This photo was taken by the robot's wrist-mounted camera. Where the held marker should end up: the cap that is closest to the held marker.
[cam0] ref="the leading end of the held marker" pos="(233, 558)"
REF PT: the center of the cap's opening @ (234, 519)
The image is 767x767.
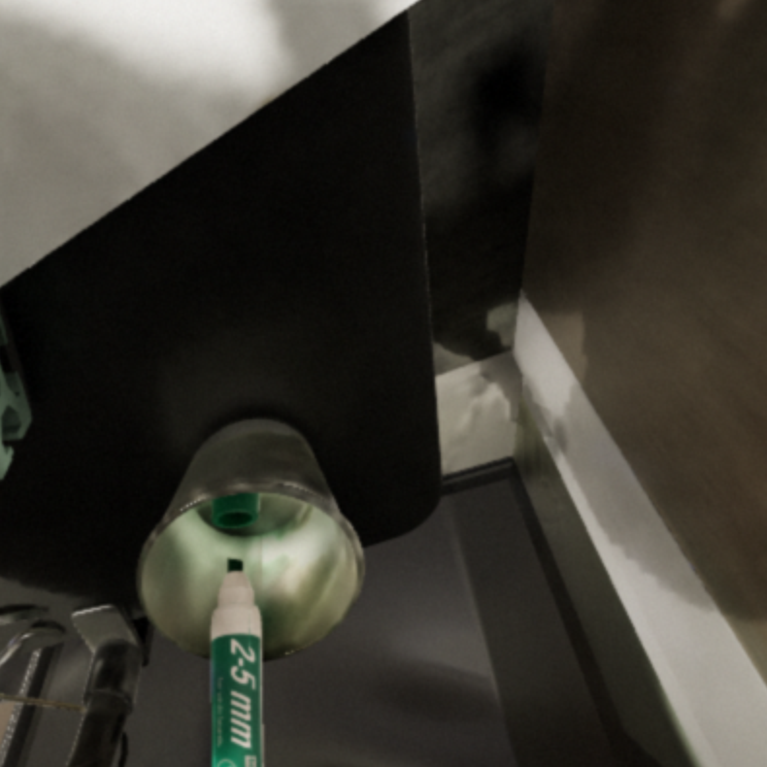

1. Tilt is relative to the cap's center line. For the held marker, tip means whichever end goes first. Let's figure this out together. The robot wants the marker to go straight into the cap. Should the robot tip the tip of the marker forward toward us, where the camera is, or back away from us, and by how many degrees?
Forward toward us, 9 degrees.
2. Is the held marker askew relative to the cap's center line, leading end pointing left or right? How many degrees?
Left, 1 degree
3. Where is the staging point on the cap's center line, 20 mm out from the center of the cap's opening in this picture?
(234, 576)
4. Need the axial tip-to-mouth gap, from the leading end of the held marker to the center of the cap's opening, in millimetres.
13.8 mm
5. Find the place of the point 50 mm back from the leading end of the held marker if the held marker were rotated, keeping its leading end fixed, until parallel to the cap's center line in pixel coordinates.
(232, 699)
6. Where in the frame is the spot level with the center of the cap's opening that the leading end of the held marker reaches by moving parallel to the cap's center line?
(234, 519)
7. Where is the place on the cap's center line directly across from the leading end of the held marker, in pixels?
(234, 558)
